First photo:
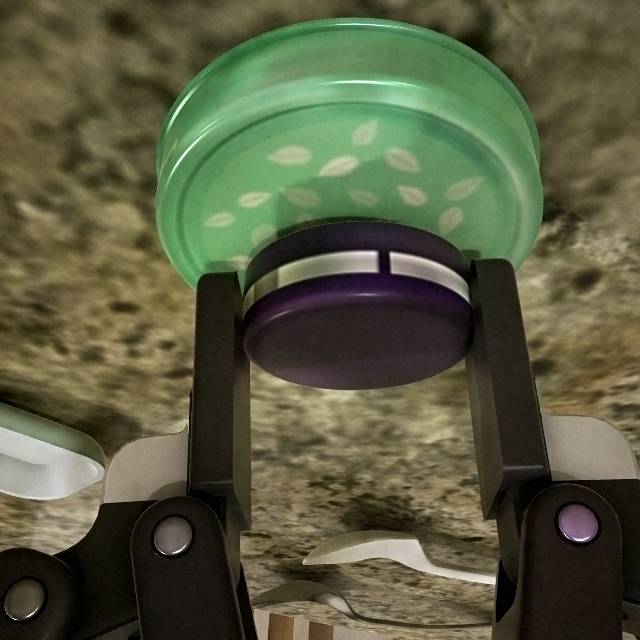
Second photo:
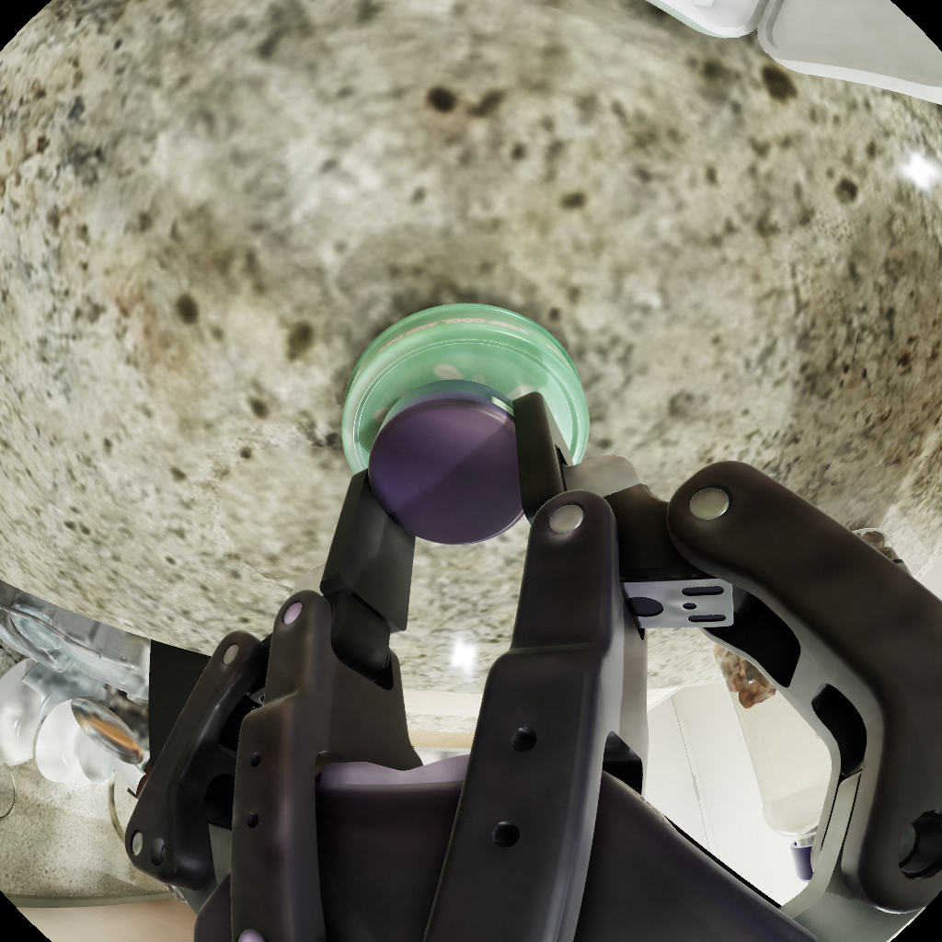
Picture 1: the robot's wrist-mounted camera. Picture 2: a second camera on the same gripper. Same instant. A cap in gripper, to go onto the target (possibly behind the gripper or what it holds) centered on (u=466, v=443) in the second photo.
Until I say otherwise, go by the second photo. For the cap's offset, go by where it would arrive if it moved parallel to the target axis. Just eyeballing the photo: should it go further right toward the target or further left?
It should go further right.
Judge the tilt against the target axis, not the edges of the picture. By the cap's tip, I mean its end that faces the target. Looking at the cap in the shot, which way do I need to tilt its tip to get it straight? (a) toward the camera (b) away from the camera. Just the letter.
a
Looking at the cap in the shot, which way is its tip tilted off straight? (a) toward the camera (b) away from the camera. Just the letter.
b
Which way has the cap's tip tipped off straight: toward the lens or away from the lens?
Away from the lens, by 8.0°.
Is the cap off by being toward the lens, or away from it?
Toward the lens, 3 mm.
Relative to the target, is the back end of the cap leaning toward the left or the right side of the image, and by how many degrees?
Toward the left side, 4.5 degrees
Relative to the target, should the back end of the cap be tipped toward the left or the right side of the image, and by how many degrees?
Toward the right side, 4.5 degrees
